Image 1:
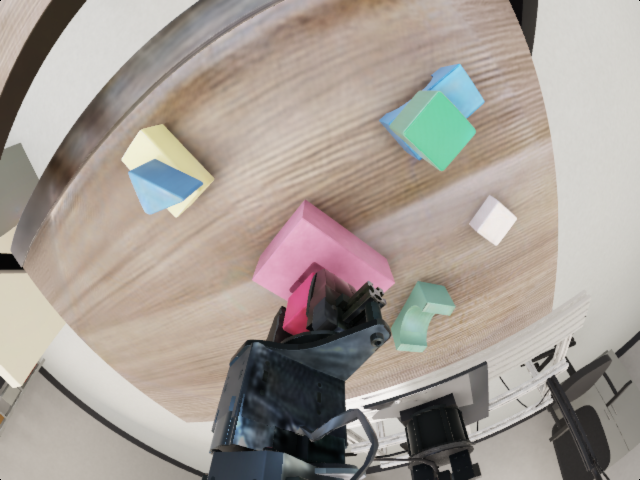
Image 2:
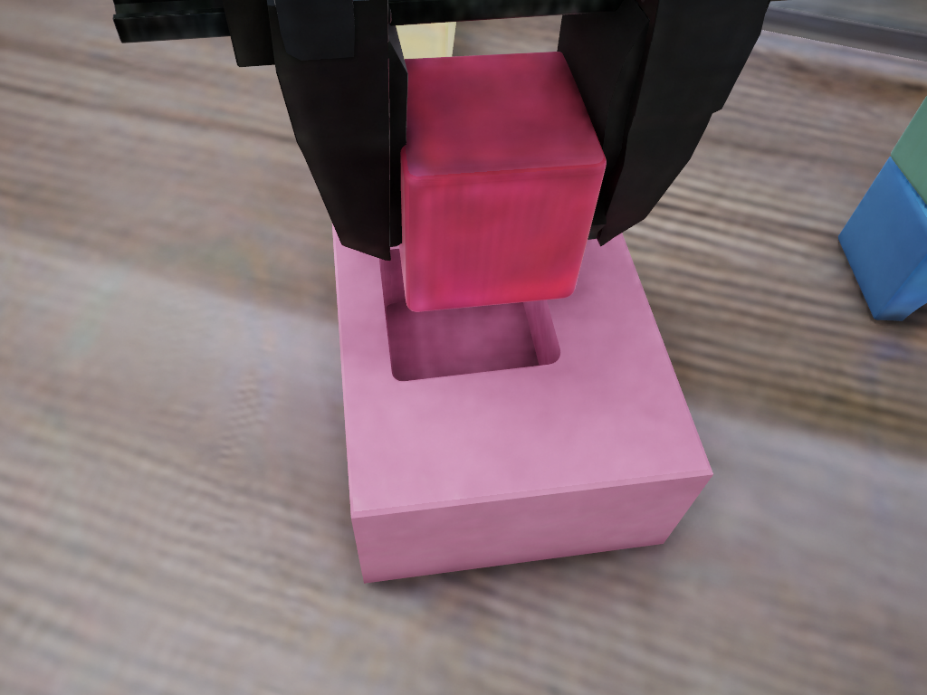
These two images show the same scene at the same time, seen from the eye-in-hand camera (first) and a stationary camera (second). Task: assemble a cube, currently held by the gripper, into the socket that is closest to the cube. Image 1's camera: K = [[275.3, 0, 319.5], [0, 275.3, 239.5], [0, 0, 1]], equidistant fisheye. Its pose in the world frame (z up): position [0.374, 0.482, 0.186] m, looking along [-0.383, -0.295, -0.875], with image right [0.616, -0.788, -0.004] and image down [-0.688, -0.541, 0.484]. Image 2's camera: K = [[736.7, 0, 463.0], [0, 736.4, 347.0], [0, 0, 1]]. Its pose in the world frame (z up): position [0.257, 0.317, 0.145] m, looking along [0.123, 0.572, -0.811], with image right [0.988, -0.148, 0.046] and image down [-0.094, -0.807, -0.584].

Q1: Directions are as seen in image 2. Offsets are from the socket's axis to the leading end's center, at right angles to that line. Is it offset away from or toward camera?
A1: Away
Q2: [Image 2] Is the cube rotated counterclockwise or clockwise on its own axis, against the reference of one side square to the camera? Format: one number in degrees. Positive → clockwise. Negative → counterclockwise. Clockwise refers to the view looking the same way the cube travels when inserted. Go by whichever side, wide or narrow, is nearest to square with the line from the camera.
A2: -12
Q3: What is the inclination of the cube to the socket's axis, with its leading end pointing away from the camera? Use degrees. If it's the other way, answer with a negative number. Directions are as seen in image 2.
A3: -1
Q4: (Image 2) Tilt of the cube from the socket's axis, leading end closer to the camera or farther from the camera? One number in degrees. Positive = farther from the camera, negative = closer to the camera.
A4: -1
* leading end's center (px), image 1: [317, 296]
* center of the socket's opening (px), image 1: [318, 287]
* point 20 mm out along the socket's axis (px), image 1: [318, 307]
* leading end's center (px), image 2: [479, 245]
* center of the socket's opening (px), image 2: [466, 303]
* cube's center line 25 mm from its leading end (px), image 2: [489, 131]
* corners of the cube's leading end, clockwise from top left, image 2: [392, 194], [542, 185], [577, 302], [407, 316]
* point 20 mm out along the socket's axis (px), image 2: [472, 231]
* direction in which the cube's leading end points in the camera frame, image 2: [-0.04, 0.60, 0.80]
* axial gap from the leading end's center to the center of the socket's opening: 13.6 mm
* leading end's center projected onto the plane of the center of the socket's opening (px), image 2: [475, 293]
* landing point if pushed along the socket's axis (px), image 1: [318, 284]
